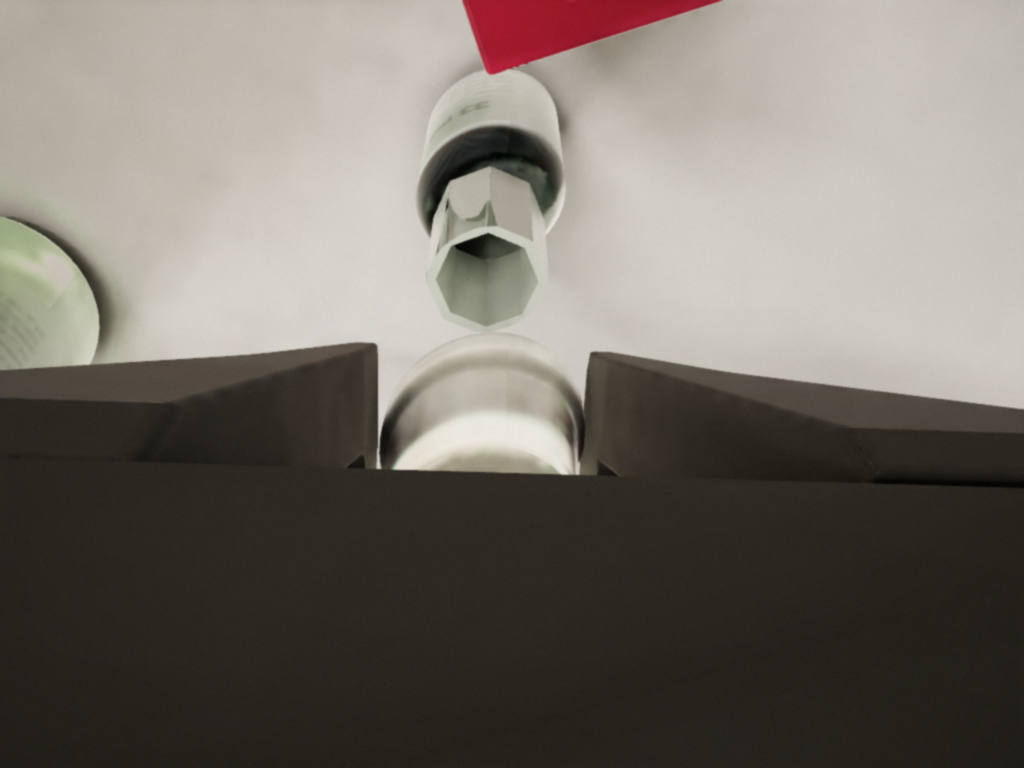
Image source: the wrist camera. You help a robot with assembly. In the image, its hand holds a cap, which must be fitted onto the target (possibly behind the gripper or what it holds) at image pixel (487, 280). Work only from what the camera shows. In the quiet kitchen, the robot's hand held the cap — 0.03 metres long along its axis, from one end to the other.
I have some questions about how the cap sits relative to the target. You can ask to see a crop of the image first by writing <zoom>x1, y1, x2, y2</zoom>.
<zoom>290, 120, 730, 560</zoom>
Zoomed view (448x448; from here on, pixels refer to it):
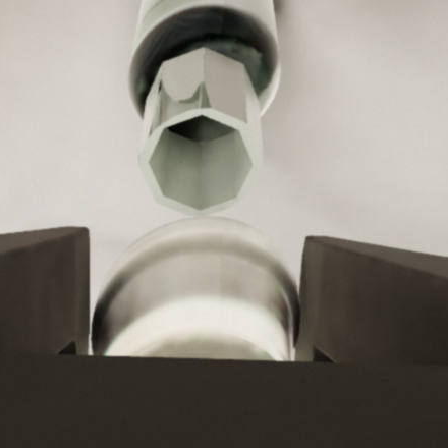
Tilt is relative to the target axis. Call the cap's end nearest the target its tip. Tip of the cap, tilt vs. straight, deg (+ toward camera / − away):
-11°
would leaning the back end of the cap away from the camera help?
yes
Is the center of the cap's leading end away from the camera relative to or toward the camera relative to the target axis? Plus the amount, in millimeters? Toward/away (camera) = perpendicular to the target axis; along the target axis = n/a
toward, 2.7 mm
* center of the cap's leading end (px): (196, 305)
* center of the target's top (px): (201, 163)
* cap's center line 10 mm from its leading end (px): (195, 339)
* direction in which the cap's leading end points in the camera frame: [-0.01, -0.32, 0.95]
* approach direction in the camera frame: [-0.01, -0.49, 0.87]
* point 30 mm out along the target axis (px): (198, 269)
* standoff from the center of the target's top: 42.4 mm
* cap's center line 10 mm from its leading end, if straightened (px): (195, 356)
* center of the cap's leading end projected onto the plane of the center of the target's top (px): (201, 146)
